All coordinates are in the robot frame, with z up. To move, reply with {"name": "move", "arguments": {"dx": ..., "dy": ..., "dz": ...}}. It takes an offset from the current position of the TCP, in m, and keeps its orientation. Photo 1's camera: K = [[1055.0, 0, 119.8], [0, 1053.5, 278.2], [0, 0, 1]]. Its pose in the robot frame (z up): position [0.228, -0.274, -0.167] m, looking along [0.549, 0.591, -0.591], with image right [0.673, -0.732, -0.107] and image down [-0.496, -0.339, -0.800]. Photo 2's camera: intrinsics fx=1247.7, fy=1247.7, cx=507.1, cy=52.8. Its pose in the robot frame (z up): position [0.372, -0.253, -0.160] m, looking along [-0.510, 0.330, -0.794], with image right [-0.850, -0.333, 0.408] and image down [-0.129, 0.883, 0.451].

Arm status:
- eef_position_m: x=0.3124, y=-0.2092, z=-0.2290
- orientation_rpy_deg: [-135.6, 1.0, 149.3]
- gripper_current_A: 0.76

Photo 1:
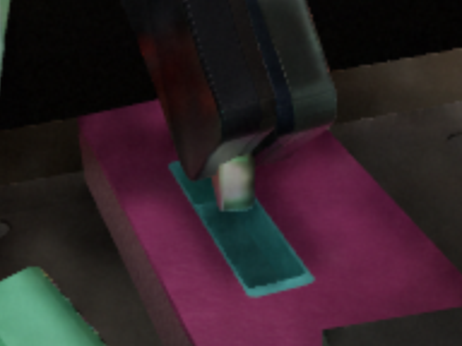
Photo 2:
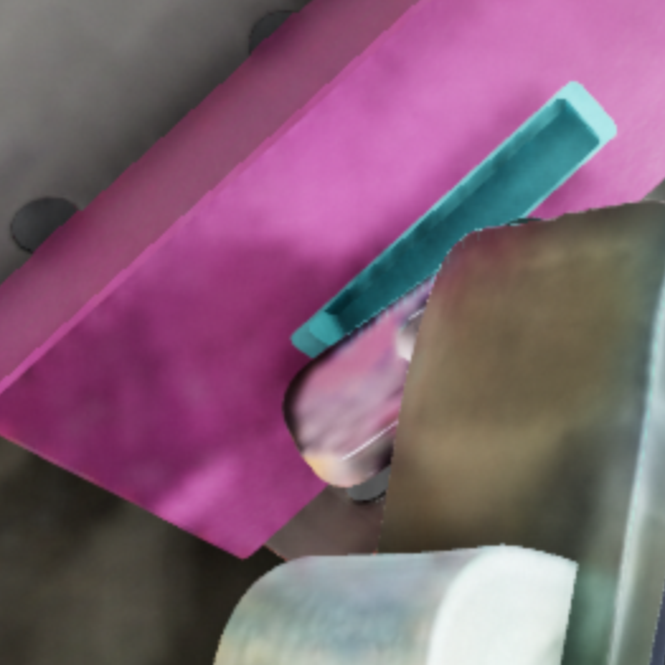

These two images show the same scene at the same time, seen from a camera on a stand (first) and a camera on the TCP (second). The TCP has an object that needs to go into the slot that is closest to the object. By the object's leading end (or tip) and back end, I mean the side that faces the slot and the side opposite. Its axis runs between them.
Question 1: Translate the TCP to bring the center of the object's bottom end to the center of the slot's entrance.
{"name": "move", "arguments": {"dx": -0.0045, "dy": -0.0049, "dz": -0.0043}}
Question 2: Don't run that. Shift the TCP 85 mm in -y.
{"name": "move", "arguments": {"dx": 0.0000, "dy": -0.0850, "dz": 0.0000}}
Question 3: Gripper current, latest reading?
0.76 A
